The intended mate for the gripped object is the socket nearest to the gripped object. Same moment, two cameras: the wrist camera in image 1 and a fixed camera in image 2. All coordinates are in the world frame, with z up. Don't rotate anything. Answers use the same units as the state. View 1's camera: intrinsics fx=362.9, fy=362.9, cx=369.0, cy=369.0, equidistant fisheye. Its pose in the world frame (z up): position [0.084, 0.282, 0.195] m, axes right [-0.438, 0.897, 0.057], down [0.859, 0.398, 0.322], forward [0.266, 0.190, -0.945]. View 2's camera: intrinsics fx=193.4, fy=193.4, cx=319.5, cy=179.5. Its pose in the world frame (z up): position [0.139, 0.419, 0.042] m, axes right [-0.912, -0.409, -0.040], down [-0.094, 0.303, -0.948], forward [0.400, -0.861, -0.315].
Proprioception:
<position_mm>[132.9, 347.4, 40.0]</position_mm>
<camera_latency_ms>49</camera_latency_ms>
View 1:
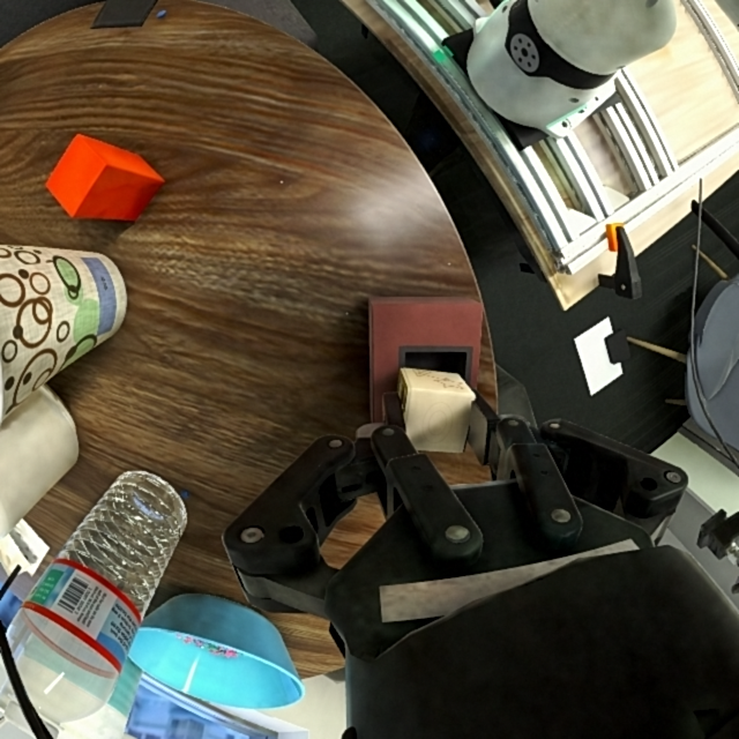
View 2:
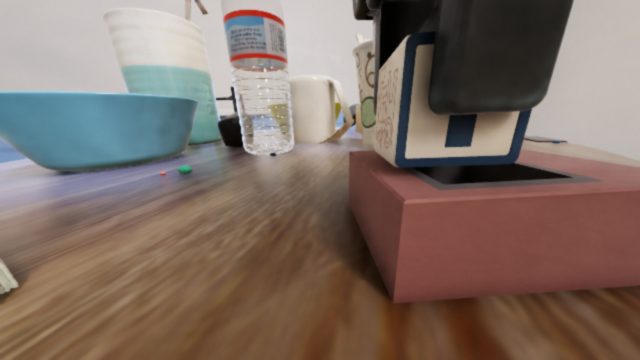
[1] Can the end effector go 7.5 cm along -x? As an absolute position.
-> [57.9, 347.4, 40.0]
